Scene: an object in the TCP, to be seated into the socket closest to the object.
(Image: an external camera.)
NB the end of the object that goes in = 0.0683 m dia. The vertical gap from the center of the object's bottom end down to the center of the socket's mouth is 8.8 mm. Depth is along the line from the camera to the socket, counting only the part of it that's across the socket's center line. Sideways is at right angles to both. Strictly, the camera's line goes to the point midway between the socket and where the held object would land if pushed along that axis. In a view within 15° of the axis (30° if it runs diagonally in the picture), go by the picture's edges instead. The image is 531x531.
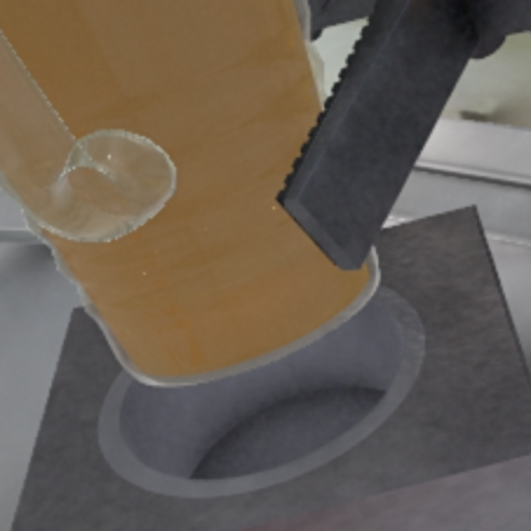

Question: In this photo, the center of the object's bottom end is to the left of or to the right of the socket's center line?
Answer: right
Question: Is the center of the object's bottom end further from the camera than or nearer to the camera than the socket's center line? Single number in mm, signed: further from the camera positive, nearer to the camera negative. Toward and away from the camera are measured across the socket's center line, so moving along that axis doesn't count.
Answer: 7.7
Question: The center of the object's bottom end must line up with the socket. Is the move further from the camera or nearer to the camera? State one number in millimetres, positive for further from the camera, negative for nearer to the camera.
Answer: -7.7
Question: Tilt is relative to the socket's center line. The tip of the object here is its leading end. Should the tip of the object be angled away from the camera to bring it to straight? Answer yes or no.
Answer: yes
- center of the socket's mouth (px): (261, 373)
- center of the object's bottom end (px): (257, 322)
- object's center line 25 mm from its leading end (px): (212, 225)
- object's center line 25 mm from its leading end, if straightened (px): (217, 232)
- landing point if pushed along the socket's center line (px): (270, 350)
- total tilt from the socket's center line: 13 degrees
